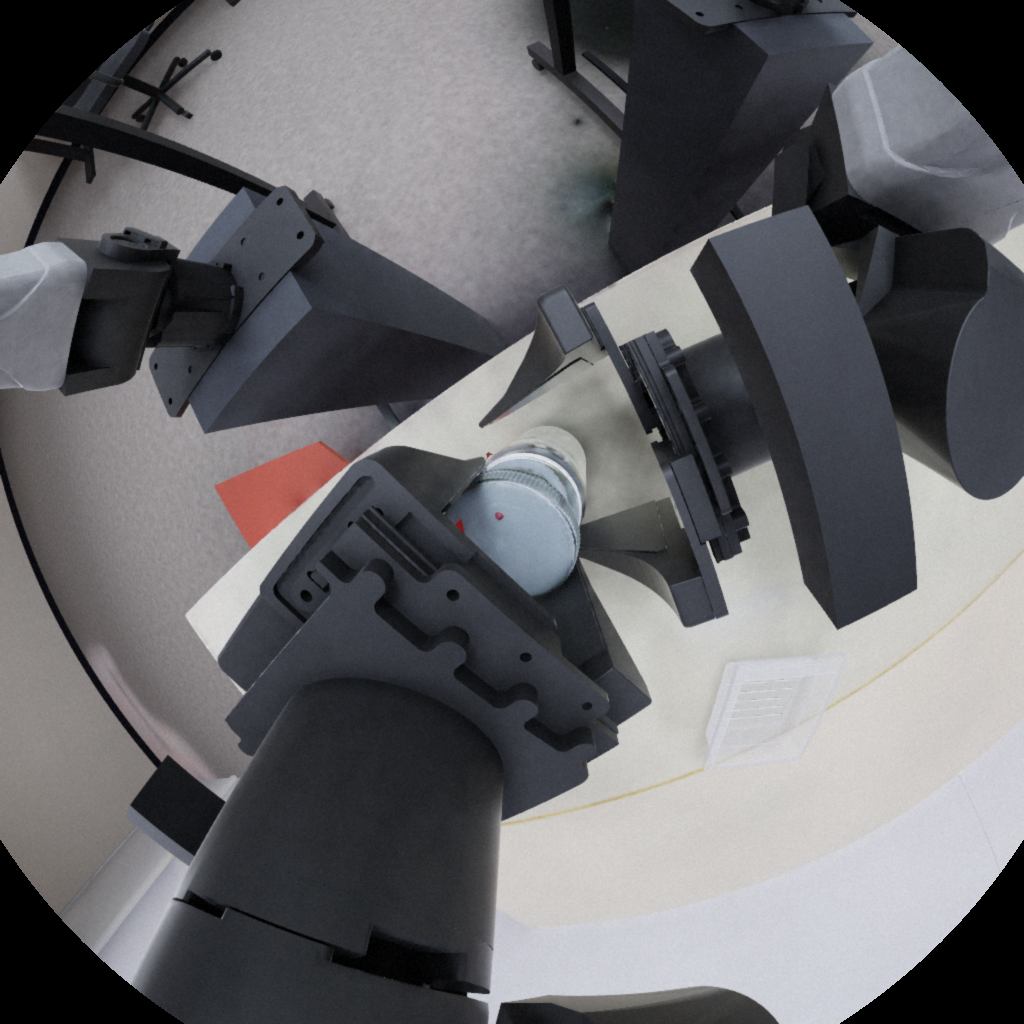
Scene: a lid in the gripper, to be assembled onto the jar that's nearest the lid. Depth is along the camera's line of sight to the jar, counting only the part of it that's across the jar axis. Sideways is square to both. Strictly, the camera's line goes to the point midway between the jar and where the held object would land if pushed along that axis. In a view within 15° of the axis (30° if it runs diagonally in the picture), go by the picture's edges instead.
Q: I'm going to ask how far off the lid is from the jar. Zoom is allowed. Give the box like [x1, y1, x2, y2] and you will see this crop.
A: [430, 440, 650, 660]
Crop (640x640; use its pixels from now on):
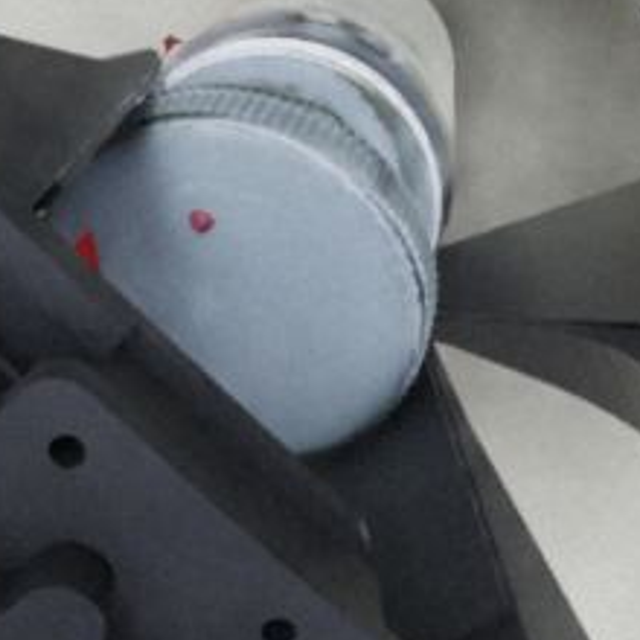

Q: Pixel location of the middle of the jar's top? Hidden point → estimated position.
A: x=270, y=212

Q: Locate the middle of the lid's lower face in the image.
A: x=242, y=266

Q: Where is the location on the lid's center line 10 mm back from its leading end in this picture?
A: x=220, y=305

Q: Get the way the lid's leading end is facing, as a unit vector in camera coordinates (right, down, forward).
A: [0.27, -0.45, 0.85]

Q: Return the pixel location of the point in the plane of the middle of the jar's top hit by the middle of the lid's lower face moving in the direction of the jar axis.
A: x=250, y=249

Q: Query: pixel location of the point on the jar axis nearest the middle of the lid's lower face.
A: x=262, y=227

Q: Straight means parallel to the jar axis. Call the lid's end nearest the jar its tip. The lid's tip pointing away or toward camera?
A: toward

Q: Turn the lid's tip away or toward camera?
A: away

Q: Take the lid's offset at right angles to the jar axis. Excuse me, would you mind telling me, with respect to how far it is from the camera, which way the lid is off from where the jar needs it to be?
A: Too far from the camera
